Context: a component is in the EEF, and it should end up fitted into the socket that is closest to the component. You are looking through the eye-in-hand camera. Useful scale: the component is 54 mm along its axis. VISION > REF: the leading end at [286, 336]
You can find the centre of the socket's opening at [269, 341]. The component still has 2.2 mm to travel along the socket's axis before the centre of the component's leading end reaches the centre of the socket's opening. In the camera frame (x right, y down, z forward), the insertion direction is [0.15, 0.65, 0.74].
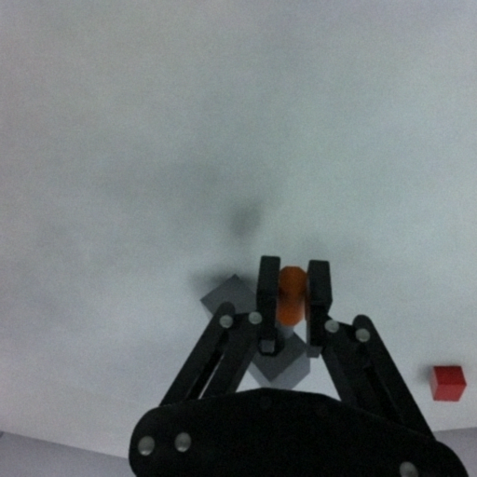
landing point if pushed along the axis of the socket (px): [286, 338]
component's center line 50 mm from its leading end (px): [291, 284]
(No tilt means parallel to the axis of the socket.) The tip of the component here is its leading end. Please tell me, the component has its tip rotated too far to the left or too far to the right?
Too far to the left.
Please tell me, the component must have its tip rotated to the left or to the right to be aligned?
To the right.
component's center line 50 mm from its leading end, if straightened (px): [280, 283]
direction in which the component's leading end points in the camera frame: [0.06, 0.65, 0.76]
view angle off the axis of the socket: 25 degrees
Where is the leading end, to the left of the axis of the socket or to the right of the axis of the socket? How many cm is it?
right, 0.93 cm
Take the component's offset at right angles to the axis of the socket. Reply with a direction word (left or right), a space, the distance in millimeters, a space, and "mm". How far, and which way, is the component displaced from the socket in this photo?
right 9.3 mm
